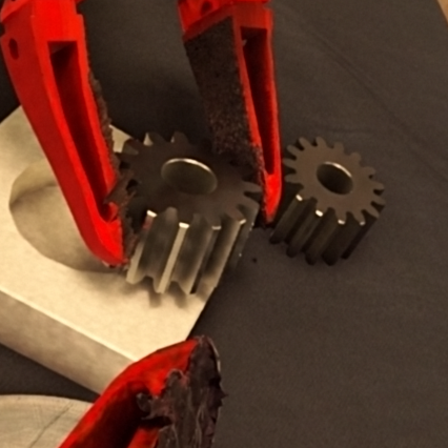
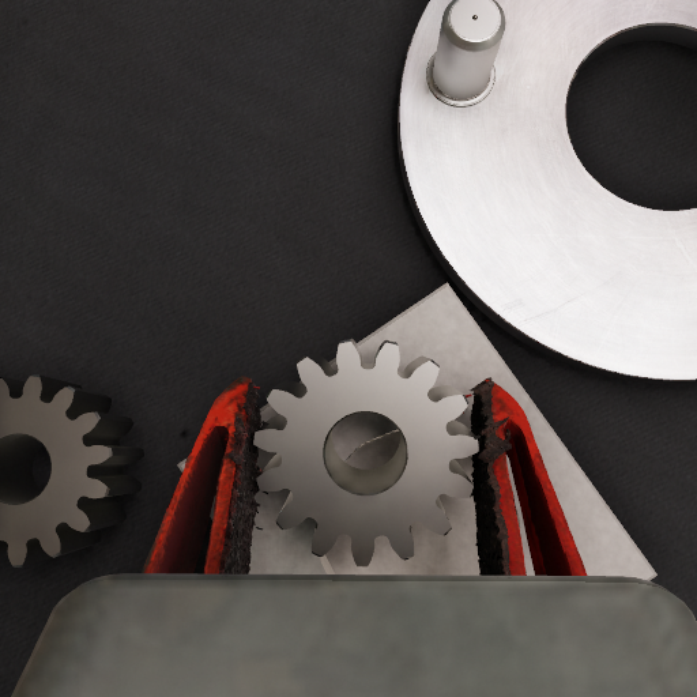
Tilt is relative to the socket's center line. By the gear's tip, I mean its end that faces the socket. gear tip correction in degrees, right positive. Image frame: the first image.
-7

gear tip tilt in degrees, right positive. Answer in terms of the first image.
7

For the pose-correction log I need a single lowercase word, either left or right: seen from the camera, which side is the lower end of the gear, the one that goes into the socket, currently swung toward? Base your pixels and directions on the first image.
right

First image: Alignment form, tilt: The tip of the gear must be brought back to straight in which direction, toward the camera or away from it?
The tip must be brought back 7° away from the camera.

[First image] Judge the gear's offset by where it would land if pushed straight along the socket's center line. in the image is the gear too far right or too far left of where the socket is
too far right

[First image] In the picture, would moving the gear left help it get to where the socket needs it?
Yes

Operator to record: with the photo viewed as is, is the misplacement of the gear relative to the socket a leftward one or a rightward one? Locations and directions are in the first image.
Rightward

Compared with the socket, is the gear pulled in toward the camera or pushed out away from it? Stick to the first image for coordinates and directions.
Pulled in

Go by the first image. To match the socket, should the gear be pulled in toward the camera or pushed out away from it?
Pushed out

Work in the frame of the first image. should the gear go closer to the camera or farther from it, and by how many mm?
farther from the camera, 5.2 mm
